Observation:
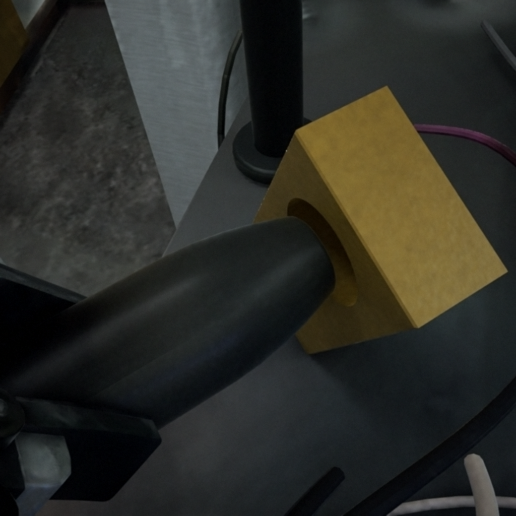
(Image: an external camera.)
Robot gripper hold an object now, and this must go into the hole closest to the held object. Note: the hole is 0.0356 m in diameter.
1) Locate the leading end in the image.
x=313, y=252

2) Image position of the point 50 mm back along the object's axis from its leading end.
x=158, y=342

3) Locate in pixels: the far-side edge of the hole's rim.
x=303, y=261

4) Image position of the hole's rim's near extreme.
x=340, y=241

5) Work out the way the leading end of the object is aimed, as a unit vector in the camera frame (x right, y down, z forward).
[0.84, -0.48, 0.24]

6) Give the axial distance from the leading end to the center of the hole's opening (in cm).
0.26 cm

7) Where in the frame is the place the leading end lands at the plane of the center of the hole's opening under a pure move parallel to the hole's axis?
x=320, y=248

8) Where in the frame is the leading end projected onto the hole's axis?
x=312, y=257

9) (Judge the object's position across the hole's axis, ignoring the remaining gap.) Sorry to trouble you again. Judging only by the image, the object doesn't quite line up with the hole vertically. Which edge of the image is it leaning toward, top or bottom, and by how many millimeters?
Top, 1.1 mm

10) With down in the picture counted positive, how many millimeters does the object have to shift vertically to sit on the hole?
1.1 mm

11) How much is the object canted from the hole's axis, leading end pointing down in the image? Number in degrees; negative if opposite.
-1

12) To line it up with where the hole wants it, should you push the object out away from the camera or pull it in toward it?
Push out

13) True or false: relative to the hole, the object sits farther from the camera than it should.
False

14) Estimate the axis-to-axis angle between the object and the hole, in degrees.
1 degree

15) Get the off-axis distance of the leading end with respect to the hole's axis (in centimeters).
0.25 cm
